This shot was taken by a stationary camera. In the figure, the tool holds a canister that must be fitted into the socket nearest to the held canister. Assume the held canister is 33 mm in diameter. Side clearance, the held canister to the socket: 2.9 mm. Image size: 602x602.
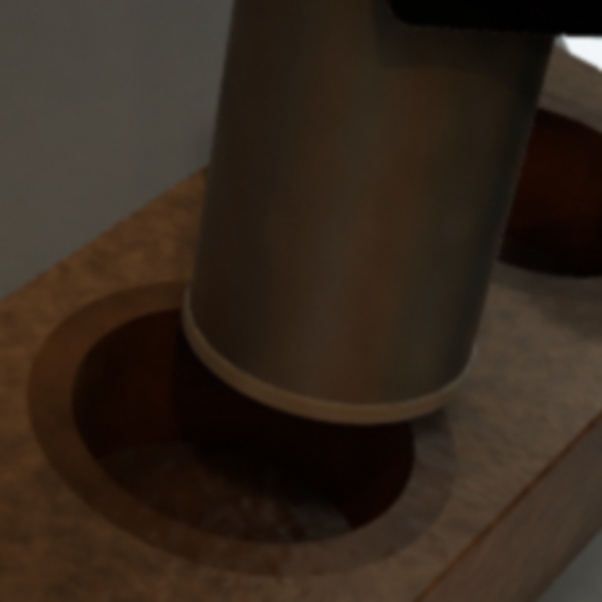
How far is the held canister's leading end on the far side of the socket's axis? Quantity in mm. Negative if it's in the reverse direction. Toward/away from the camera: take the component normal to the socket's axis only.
9

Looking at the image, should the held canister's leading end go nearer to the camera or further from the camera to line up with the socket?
Nearer

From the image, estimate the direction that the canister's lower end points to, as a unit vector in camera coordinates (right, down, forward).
[-0.15, 0.73, 0.66]

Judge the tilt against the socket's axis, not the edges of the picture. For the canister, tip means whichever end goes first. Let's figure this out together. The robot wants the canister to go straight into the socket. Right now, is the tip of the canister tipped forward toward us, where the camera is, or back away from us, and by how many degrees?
Forward toward us, 4 degrees.

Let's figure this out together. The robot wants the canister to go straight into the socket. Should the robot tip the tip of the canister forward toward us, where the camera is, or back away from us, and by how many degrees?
Back away from us, 4 degrees.

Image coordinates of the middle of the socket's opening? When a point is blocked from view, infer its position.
(245, 419)

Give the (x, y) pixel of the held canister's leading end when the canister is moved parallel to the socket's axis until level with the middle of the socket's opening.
(313, 384)

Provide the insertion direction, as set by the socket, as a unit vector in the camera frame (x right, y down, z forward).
[-0.20, 0.67, 0.72]

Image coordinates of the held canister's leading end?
(327, 336)

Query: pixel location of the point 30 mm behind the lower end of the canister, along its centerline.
(379, 92)

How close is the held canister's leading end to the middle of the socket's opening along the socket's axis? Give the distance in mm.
7 mm
